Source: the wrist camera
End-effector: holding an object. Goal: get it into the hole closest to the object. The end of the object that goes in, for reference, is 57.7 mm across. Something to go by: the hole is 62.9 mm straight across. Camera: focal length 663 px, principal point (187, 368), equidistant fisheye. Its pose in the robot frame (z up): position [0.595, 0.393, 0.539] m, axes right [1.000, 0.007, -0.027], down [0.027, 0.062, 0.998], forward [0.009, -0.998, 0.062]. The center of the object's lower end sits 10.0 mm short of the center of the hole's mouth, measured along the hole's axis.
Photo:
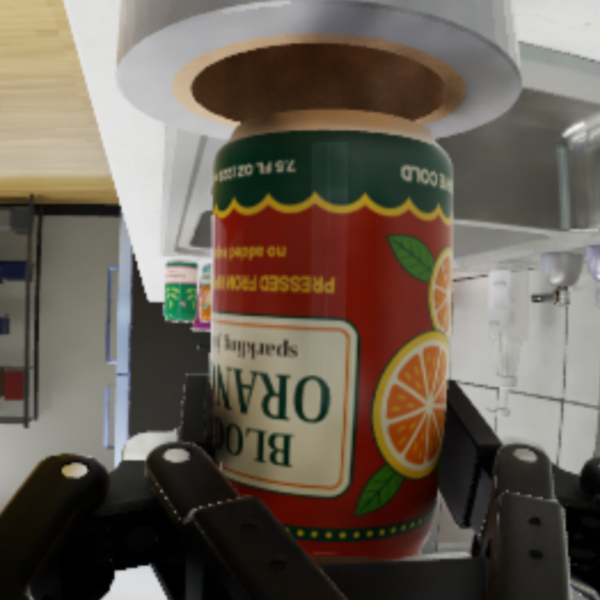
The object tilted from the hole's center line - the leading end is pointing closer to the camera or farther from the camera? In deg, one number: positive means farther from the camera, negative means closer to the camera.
-4

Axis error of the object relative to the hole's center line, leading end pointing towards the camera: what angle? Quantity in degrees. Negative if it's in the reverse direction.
4

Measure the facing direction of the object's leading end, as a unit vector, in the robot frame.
[-0.01, 0.06, -1.00]

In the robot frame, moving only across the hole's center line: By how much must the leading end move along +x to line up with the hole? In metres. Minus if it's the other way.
-0.0031

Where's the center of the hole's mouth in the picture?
(319, 95)

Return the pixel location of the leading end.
(332, 133)

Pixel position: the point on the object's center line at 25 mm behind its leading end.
(332, 234)

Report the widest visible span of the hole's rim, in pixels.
256

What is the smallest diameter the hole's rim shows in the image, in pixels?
89

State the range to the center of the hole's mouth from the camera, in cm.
16.8 cm

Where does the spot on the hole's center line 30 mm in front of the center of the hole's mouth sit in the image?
(319, 213)

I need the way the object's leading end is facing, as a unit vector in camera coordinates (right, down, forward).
[0.02, -0.99, -0.12]

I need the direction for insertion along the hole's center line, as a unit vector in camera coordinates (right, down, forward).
[0.03, -1.00, -0.06]

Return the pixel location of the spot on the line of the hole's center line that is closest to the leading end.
(319, 133)

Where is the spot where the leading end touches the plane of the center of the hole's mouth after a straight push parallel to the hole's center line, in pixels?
(332, 95)
